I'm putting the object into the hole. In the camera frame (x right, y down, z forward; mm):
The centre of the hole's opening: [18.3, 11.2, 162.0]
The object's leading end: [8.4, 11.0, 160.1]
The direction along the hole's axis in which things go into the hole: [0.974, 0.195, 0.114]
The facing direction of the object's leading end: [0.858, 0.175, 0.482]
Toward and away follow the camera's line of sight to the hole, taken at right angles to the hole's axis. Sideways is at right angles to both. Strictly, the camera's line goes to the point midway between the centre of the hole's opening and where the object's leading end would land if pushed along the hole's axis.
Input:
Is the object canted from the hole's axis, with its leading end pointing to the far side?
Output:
Yes
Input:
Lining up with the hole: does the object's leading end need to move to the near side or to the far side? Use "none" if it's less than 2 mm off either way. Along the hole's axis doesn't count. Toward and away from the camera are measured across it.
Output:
none
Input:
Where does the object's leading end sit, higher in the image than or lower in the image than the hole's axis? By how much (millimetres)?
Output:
1.8 mm lower
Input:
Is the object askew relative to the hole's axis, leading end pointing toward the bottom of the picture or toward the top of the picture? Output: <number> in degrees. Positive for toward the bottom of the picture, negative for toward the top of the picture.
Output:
-1
